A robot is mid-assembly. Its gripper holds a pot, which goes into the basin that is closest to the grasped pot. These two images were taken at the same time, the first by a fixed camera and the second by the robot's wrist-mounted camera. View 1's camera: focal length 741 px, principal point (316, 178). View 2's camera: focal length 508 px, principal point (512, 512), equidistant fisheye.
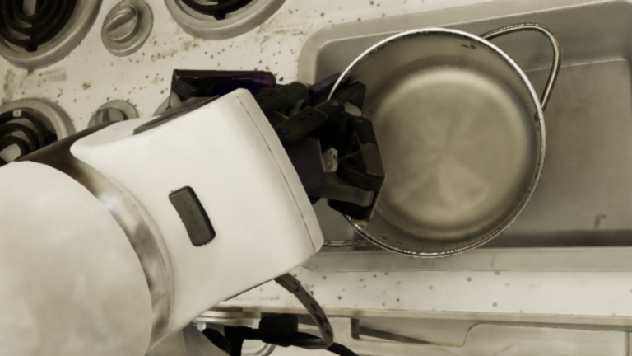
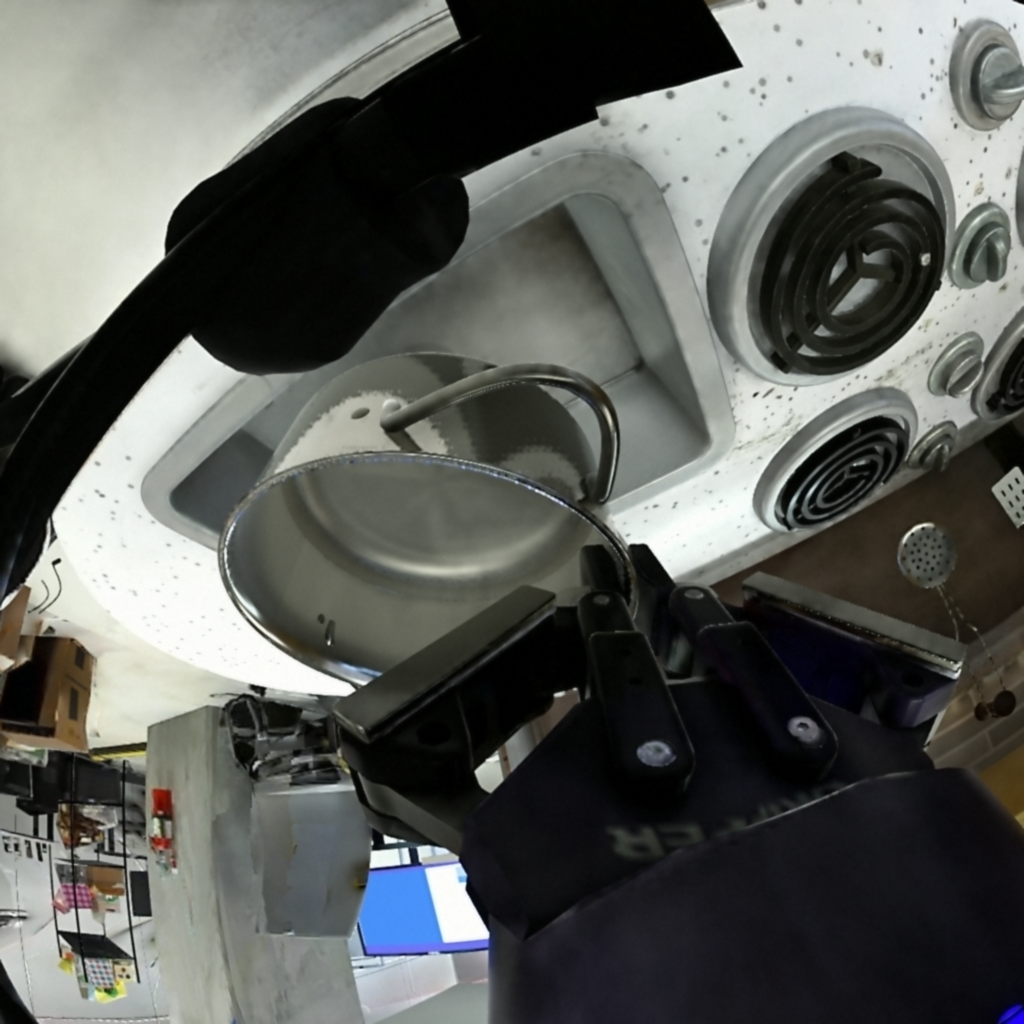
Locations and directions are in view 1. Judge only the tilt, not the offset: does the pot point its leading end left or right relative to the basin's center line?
left

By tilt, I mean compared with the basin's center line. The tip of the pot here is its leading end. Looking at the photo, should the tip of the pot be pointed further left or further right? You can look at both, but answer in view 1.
It should be pointed further right.

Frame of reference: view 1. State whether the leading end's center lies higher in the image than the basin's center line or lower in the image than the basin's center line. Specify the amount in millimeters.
lower, 19.4 mm

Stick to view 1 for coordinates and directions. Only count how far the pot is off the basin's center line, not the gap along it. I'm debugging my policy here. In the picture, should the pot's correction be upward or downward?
Upward

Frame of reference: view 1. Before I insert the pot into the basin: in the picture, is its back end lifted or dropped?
Dropped
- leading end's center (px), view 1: (443, 151)
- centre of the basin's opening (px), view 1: (464, 131)
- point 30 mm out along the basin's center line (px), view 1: (453, 116)
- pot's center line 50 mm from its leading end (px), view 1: (429, 144)
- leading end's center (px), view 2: (440, 478)
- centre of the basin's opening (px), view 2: (446, 472)
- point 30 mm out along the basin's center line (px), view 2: (455, 527)
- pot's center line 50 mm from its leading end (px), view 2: (426, 586)
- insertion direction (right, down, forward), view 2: [-0.20, -0.79, 0.58]
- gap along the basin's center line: 21.7 mm
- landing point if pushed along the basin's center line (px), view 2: (435, 438)
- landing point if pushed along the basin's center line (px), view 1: (451, 161)

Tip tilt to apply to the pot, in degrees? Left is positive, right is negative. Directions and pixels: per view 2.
+11°

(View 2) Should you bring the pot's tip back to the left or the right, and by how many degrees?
The left, 11°
